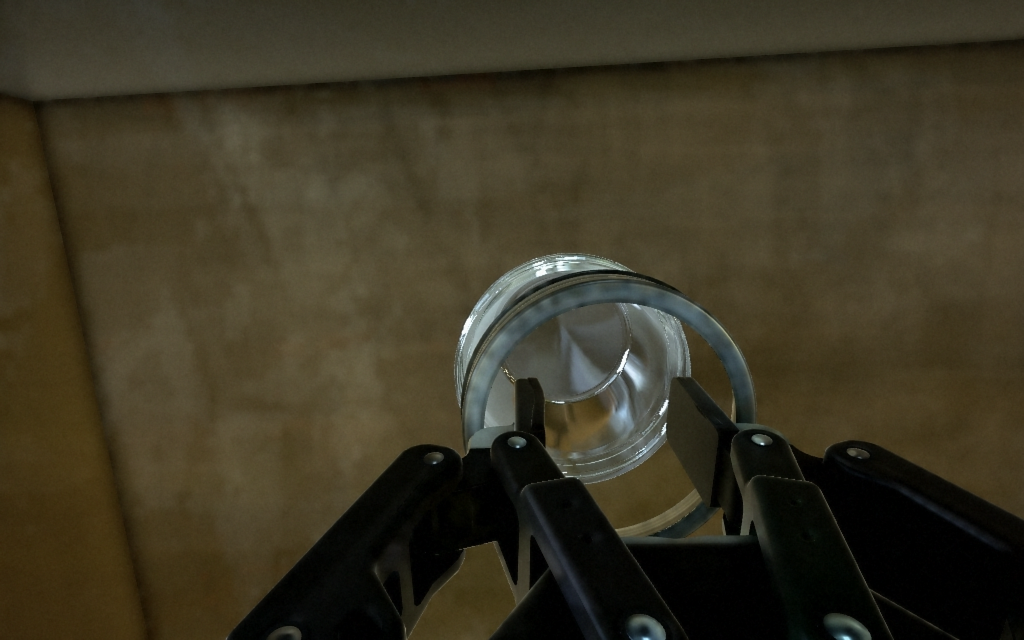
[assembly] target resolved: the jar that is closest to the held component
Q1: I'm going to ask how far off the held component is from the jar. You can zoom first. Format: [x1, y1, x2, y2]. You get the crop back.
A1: [390, 40, 930, 580]
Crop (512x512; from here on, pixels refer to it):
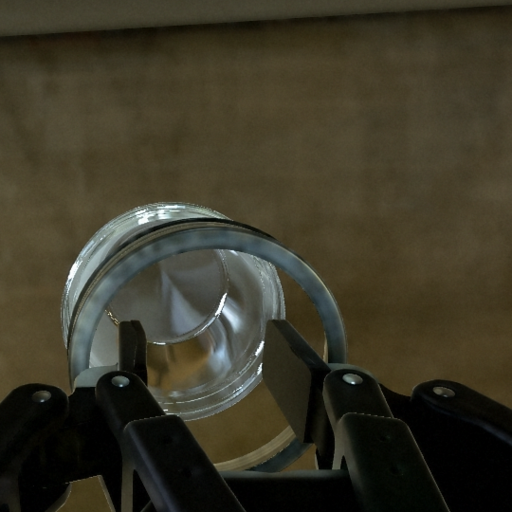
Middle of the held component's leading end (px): [199, 348]
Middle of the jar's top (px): [173, 321]
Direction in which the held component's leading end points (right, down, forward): [-0.02, -0.18, 0.98]
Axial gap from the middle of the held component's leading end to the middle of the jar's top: 0.0203 m
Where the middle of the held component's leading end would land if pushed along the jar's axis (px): [191, 329]
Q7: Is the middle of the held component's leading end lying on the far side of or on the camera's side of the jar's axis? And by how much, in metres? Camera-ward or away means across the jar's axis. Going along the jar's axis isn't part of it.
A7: Far side, 0.0050 m
